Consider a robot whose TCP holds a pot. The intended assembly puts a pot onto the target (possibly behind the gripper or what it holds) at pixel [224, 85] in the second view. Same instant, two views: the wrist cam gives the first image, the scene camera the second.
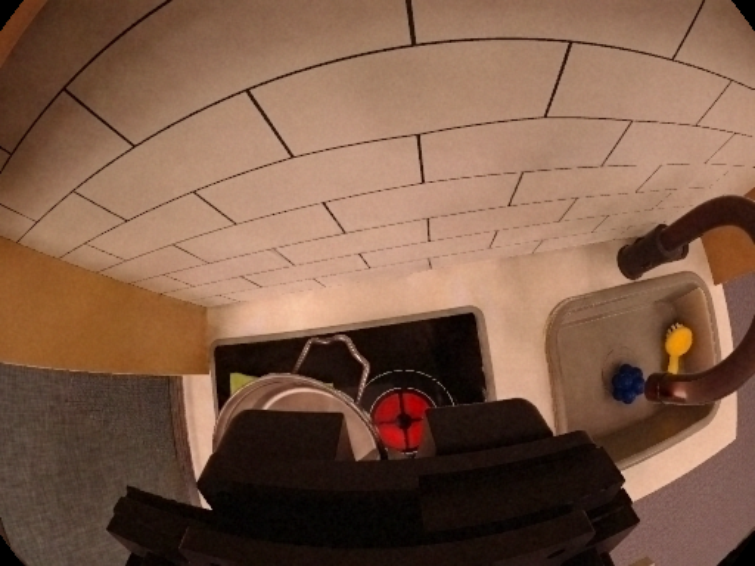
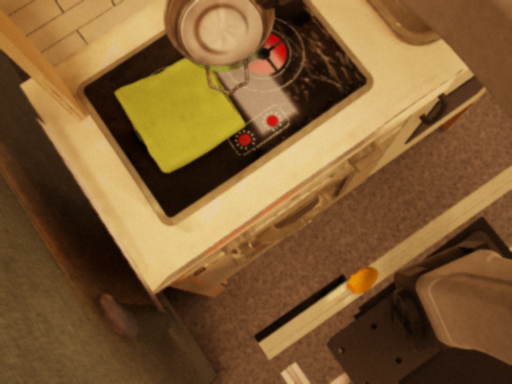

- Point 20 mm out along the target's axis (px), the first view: (332, 437)
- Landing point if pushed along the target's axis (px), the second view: (229, 73)
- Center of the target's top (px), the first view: (339, 432)
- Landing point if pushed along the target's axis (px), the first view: (353, 422)
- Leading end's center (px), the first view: (311, 453)
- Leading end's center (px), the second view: (221, 29)
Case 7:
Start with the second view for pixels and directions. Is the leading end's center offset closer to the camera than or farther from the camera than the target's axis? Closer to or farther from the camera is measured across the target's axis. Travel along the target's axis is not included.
Farther
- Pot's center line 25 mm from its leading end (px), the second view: (219, 16)
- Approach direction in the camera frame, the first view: [0.17, 0.24, 0.96]
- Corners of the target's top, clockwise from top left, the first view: (212, 345), (475, 310), (498, 506), (235, 509)
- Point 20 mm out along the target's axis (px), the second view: (222, 78)
